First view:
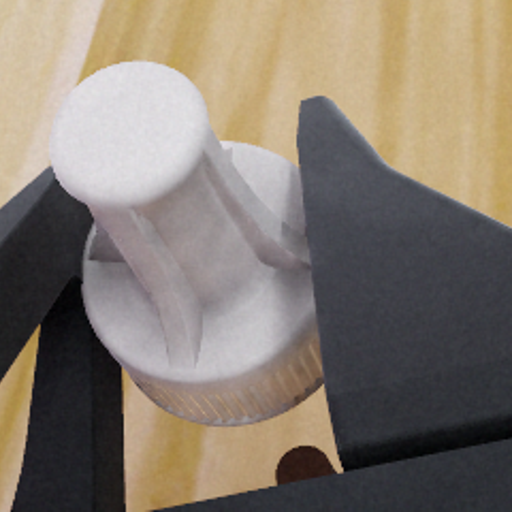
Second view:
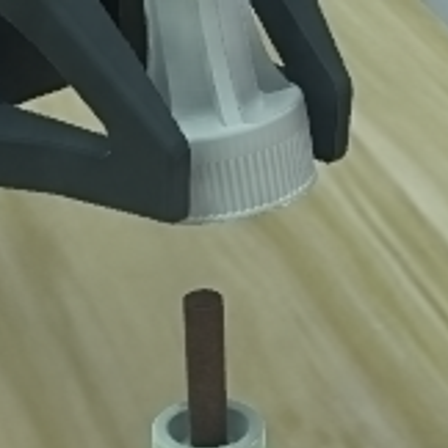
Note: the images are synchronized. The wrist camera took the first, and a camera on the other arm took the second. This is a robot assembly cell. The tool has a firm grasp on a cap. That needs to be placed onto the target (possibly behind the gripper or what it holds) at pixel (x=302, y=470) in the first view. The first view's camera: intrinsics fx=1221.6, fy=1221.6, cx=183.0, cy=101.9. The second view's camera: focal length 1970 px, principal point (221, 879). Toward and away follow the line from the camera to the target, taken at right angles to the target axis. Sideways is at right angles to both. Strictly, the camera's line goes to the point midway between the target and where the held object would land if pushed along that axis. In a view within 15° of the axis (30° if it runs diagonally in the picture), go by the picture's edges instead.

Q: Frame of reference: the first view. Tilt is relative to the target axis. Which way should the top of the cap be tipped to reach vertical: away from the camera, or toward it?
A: away
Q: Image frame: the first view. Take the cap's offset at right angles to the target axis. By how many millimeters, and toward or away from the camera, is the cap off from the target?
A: 9 mm away from the camera.
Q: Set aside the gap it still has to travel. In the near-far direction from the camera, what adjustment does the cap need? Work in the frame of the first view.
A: Move it nearer the camera.
